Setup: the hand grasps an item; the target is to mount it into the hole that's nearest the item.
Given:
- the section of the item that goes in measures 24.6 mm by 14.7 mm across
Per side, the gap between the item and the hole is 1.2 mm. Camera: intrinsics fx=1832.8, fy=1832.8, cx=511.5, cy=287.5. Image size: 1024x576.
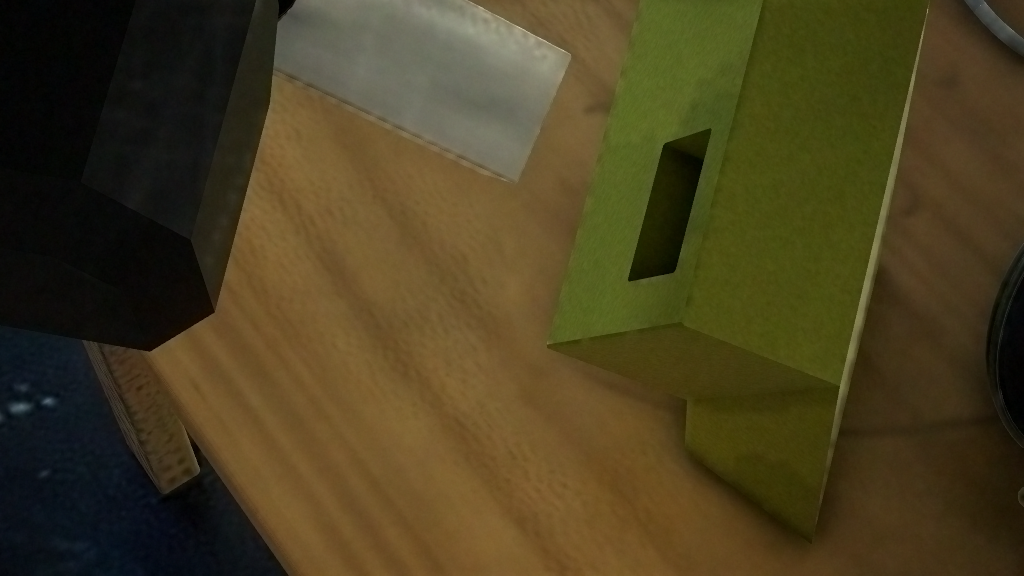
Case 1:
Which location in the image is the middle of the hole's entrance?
x=669, y=205

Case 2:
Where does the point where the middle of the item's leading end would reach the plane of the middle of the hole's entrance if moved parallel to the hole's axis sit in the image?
x=656, y=170

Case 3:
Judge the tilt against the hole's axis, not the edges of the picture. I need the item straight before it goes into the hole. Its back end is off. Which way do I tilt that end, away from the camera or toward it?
Away from the camera.

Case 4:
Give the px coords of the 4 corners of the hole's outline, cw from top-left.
x=663, y=143, x=712, y=126, x=675, y=272, x=626, y=282

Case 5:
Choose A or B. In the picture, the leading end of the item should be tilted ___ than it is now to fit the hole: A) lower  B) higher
B

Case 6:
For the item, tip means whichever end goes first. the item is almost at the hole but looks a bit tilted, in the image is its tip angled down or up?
its tip is angled down.

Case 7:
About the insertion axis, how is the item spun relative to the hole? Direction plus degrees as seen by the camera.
CW 14°

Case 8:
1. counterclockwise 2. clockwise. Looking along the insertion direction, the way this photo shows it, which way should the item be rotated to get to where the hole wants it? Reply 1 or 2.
1

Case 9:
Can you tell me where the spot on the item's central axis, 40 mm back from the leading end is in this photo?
x=332, y=19

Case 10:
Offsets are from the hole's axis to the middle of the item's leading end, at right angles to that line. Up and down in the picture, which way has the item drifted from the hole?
Up

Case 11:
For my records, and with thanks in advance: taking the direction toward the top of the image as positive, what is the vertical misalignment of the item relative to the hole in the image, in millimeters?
+4.9 mm

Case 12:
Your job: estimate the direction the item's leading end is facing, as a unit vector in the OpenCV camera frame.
[0.81, 0.36, 0.46]

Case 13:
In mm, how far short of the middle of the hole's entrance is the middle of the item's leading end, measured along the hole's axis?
27.0 mm

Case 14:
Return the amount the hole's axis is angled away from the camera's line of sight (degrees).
65 deg

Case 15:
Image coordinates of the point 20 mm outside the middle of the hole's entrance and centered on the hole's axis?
x=572, y=165

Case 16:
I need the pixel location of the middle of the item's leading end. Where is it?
x=527, y=116

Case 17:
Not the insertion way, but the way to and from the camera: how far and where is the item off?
10.9 mm too far from the camera

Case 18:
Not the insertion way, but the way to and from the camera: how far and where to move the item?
10.9 mm closer to the camera

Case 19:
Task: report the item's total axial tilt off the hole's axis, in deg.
6 deg
